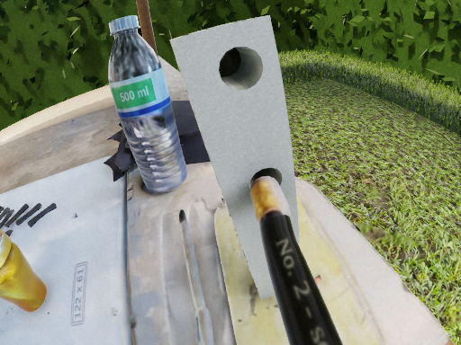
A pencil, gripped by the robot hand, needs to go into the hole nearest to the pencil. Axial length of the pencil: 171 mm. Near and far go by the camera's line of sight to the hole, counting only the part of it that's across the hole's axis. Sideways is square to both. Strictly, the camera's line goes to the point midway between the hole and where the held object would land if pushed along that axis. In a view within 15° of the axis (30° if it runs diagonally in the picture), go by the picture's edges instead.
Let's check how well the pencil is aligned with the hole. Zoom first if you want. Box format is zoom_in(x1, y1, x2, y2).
zoom_in(200, 100, 360, 260)
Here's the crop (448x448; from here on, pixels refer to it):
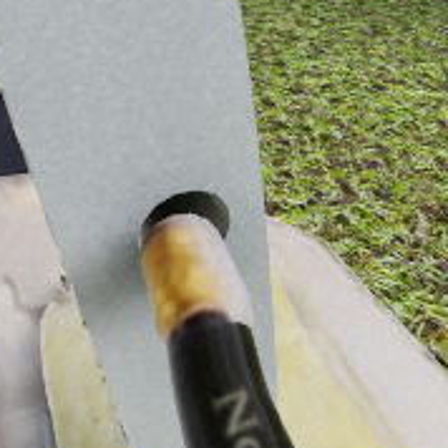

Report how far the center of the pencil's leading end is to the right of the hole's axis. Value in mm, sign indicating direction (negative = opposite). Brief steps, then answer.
Leading end at (179, 250), hole at (185, 232)
Gap along the axis ≈ 2.4 mm
Pushed straight in, it lands at (173, 240)
Its miss has a component of 13.8 px to the left
Scale that way ≈ 7.0 px/mm
Offset = 13.8 / 7.0 = 2.0 mm
Answer: -2.0

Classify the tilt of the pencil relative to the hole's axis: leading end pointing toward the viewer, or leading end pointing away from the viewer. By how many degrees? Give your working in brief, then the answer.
Leading end at (179, 250)
30 mm back along its center line: (237, 389)
If it were straight, that would be at (272, 409)
The difference has a component of 30.4 px toward the viewer
At about 5.05 px/mm, that's 30.4 / 5.05 = 6.0 mm
Its rear end leans asin(6.0 / 30) = 12° that way, so its leading end points away from the viewer
Answer: away, 12°

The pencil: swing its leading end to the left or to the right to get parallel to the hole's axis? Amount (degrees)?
left, 4°
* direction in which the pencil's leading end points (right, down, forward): [-0.08, -0.42, 0.91]
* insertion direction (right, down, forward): [-0.24, -0.53, 0.82]
